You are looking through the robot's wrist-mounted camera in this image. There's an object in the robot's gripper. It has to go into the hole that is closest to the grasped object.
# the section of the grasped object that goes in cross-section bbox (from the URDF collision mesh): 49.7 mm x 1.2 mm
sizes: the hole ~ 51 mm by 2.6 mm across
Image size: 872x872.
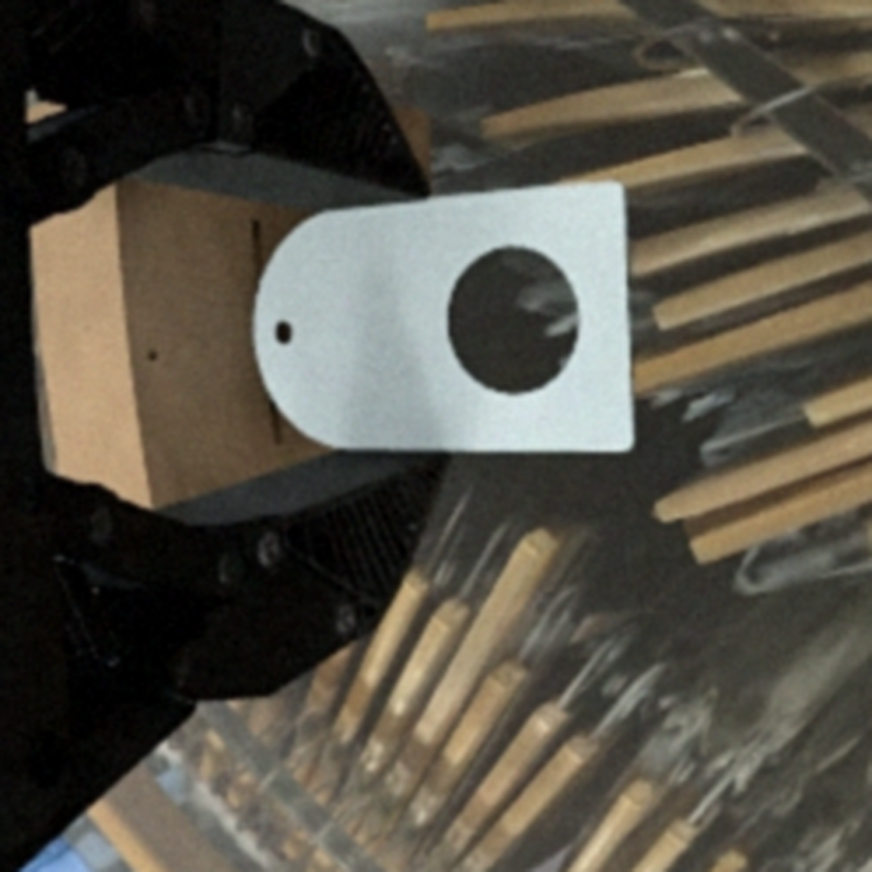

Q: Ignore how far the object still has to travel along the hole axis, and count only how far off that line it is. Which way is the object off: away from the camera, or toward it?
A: toward
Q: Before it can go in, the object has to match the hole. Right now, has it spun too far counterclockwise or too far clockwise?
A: clockwise
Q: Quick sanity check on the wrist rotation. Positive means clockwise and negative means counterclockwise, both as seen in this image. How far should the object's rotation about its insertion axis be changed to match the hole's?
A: -4°
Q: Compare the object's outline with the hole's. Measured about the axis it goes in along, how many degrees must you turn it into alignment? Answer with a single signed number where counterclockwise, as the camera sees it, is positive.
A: +4 degrees
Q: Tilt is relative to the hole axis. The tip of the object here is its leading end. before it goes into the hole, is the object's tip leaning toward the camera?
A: yes
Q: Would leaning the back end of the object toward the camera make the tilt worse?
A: No
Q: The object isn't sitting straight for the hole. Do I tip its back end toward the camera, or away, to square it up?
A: Toward
